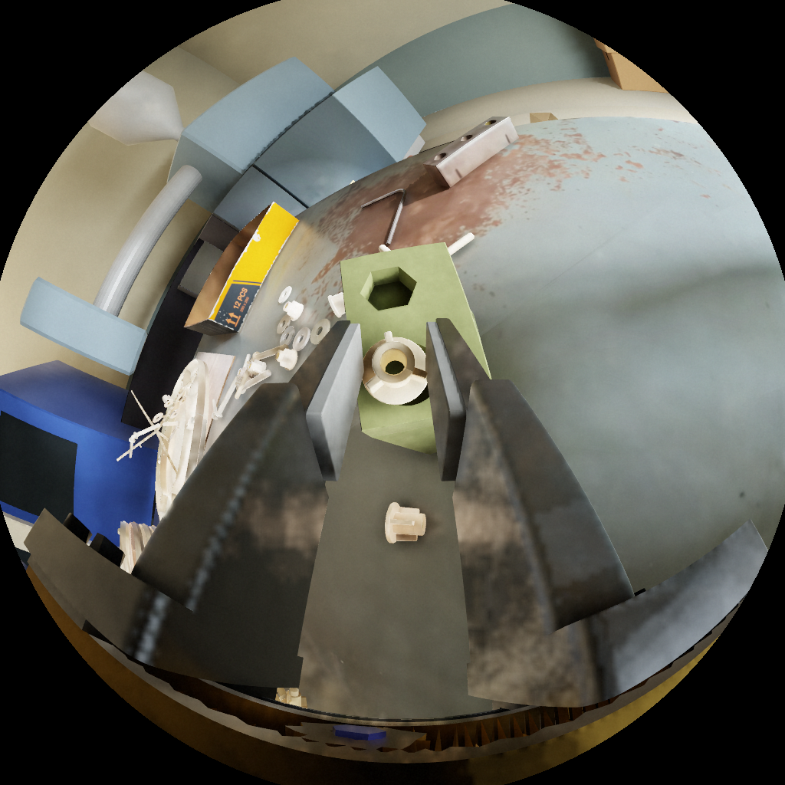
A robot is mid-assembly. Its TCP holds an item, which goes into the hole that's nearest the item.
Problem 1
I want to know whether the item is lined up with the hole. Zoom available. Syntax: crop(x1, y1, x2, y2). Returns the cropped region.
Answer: crop(310, 310, 470, 470)
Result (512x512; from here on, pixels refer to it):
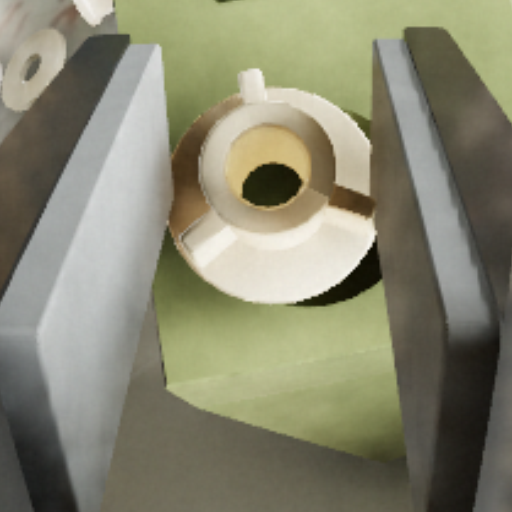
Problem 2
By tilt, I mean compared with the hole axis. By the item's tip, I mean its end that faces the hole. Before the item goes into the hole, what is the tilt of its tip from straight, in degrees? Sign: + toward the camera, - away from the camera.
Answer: -11°
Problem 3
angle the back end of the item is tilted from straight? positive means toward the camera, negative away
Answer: +11°
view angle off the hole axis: 19 degrees
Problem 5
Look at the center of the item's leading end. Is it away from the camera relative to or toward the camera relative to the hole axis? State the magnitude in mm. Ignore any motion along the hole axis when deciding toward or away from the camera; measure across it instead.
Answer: toward, 0.2 mm
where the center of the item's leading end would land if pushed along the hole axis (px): [277, 209]
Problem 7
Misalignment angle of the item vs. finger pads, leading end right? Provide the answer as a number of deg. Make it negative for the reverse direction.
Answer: 0
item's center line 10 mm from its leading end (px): [270, 181]
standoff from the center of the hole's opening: 4.8 mm
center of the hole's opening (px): [308, 201]
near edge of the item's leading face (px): [293, 302]
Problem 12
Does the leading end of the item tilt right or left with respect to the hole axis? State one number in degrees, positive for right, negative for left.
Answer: -1
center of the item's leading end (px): [273, 196]
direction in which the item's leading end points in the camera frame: [0.04, 0.07, 1.00]
